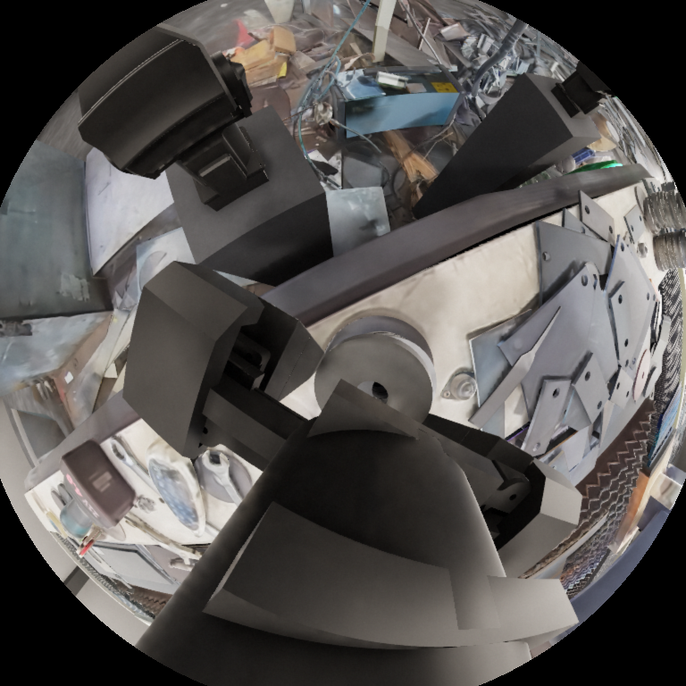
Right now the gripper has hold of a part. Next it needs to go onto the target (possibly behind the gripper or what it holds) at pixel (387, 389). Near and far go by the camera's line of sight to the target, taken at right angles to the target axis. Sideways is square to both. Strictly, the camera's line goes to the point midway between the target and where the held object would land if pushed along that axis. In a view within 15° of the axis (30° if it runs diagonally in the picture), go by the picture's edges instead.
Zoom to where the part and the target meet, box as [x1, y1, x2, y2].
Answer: [250, 280, 460, 490]
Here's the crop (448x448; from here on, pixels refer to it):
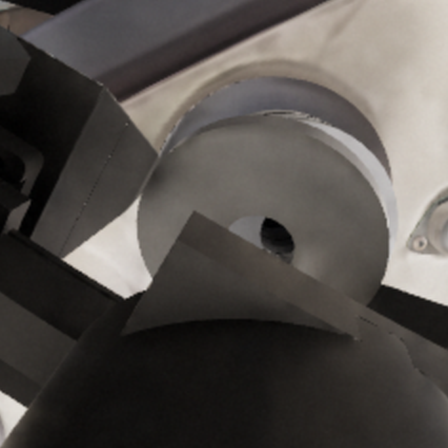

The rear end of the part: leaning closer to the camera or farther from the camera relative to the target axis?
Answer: Farther

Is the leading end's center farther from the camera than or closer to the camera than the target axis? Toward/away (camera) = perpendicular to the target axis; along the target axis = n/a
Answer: Closer

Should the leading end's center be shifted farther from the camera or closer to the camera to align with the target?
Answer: Farther

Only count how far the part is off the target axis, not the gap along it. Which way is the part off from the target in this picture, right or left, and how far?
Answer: Left, 8.3 mm

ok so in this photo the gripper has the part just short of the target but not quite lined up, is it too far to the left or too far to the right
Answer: too far to the left

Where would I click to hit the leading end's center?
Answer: (263, 233)

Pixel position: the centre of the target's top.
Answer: (292, 233)

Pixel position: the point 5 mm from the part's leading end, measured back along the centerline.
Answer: (260, 242)

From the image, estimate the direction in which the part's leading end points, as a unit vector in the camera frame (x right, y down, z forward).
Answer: [0.27, -0.33, 0.90]

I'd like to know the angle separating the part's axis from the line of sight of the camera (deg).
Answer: 31.4 degrees

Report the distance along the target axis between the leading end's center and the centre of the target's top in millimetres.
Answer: 15.8 mm

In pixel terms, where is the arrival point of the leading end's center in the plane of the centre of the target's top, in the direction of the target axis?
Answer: (257, 218)

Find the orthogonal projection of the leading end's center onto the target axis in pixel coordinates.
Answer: (302, 249)

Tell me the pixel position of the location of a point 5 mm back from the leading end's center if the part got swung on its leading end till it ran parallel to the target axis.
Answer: (265, 239)
